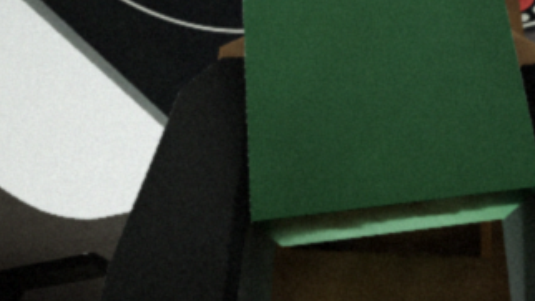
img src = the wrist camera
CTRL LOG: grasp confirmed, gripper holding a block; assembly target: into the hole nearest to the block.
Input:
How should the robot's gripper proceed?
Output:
Roll the block 10° clockwise, as seen from its back end. Then guide it straight in.

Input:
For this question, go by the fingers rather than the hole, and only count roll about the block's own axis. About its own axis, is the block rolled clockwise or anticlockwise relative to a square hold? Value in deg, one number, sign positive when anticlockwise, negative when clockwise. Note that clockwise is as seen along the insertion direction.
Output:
7
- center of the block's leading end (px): [383, 126]
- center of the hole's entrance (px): [389, 151]
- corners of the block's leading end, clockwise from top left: [269, 43], [471, 22], [508, 218], [280, 247]
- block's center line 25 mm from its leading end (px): [383, 73]
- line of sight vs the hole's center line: 15°
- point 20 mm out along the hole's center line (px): [388, 120]
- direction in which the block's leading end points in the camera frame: [-0.03, 0.37, 0.93]
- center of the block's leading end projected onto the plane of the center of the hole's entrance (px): [384, 150]
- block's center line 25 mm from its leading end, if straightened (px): [380, 73]
